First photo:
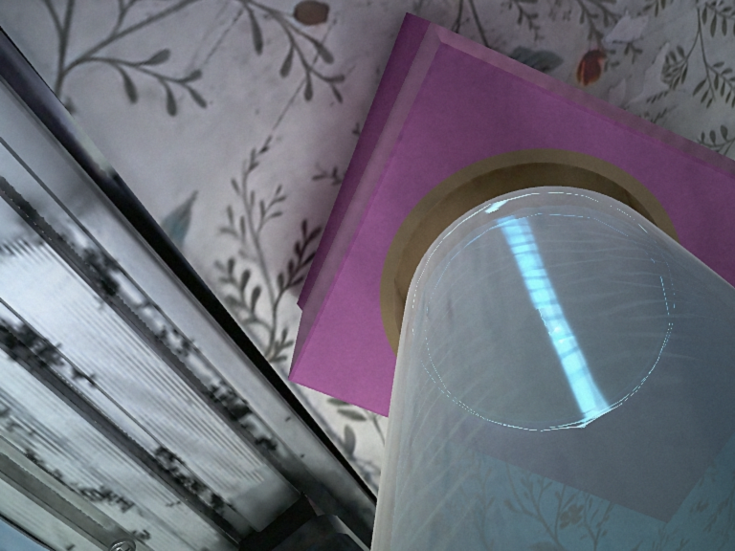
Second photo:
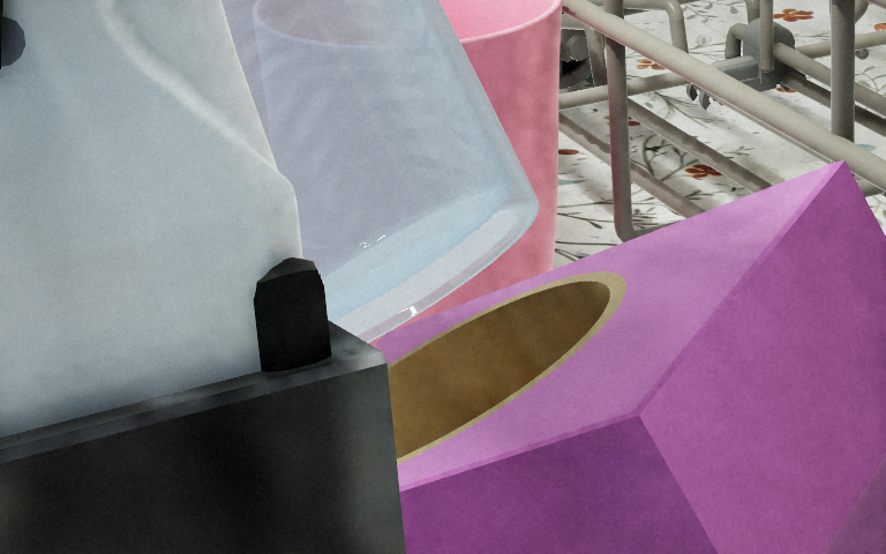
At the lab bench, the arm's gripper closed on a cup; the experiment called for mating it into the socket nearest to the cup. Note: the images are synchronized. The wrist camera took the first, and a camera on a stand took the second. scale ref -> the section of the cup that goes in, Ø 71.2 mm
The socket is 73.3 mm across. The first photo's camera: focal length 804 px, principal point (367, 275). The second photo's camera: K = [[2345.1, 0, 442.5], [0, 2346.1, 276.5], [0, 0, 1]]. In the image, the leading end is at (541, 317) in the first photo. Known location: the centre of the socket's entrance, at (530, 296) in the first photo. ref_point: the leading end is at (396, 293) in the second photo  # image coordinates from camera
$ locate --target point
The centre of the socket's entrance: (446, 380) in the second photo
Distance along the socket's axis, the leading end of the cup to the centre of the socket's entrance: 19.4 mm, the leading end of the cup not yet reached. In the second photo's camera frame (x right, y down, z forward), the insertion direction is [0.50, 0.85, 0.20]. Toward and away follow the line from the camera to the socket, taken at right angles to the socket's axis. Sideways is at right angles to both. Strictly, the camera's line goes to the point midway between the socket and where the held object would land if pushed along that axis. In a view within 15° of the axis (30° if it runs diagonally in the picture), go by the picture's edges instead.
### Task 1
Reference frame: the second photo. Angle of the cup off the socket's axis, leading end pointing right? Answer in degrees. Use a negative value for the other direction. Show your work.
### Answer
Leading end at (396, 293)
50 mm back along its center line: (265, 75)
If it were straight, that would be at (267, 74)
The difference has a component of 2.3 px left
At about 5.17 px/mm, that's 2.3 / 5.17 = 0.4 mm
Its tail end leans asin(0.4 / 50) = 0° that way
=> 0
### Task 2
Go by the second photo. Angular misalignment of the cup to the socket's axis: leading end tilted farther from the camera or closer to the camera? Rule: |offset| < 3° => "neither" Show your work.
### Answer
If it were straight, the cup would be seen about 79° from end-on
It's seen about 80° from end-on
Its tail end leans 80 - 79 = 1° farther from the camera, so its leading end points closer to the camera
=> neither
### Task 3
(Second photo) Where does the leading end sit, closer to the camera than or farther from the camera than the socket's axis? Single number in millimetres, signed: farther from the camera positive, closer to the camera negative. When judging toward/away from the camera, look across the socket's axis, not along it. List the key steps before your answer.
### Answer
The second photo: leading end at (396, 293), socket at (446, 380)
The first photo: leading end at (541, 317), socket at (530, 296)
Let g be the gap along the axis, d the offset away from the second photo's camera, and s the offset to the right in the second photo
s ≈ 0.2 mm
In the second photo it looks 19.7 mm out along the axis: 0.97 g + 0.23 d = 19.7
In the first photo it looks 5.6 mm out along the axis: 0.45 g - 0.89 d + 0.11 s = 5.6
Solving: g = 19.5 mm, d = 3.6 mm
=> +3.6
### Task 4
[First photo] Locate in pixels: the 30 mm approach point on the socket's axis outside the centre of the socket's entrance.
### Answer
(552, 350)
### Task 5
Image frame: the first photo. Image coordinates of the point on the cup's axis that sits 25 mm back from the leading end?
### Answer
(561, 367)
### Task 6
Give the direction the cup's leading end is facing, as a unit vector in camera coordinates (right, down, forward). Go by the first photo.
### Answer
[0.03, -0.38, 0.92]
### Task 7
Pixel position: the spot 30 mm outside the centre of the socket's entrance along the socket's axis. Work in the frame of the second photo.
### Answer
(370, 251)
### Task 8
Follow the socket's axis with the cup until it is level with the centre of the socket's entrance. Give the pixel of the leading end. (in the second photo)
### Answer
(445, 376)
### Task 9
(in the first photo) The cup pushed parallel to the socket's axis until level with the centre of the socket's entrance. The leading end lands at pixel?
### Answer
(528, 284)
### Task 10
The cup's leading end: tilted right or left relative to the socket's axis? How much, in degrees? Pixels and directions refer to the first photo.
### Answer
0°
